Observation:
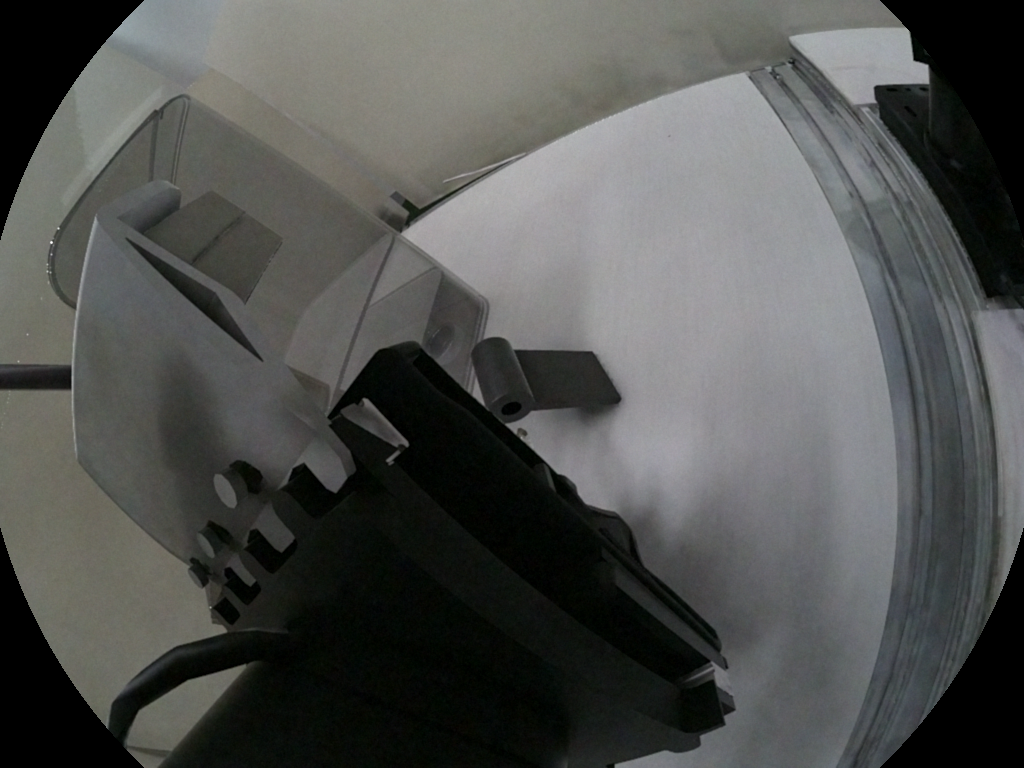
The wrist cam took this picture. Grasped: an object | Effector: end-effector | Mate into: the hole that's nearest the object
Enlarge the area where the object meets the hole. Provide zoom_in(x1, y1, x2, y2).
zoom_in(460, 370, 560, 470)
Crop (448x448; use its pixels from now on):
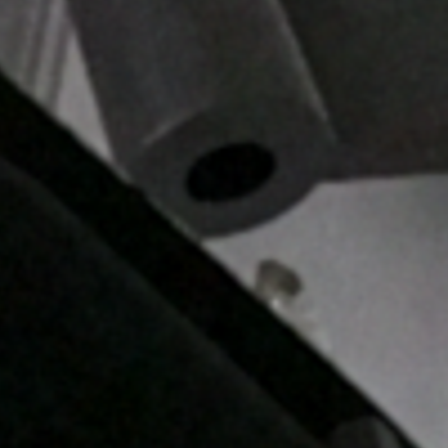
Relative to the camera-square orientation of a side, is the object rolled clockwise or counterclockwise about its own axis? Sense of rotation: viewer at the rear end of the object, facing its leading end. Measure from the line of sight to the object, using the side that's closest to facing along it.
clockwise
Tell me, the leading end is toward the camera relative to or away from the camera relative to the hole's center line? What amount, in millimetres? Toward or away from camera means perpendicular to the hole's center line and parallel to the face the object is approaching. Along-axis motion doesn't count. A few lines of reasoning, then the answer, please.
Leading end at [266, 264], hole at [230, 173]
Gap along the axis ≈ 8.1 mm
Pushed straight in, it lands at [246, 209]
Its miss has a component of 39.4 px away from the camera
Scale that way ≈ 5.14 px/mm
Offset = 39.4 / 5.14 = 7.7 mm
So: away, 7.7 mm
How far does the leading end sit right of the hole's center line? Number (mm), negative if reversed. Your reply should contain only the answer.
0.4
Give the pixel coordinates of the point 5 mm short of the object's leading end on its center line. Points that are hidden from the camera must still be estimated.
[278, 295]
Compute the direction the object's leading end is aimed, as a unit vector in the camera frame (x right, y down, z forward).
[-0.26, -0.62, 0.74]
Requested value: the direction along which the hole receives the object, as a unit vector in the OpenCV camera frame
[-0.27, -0.71, 0.65]
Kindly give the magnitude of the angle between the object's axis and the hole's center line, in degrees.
7°
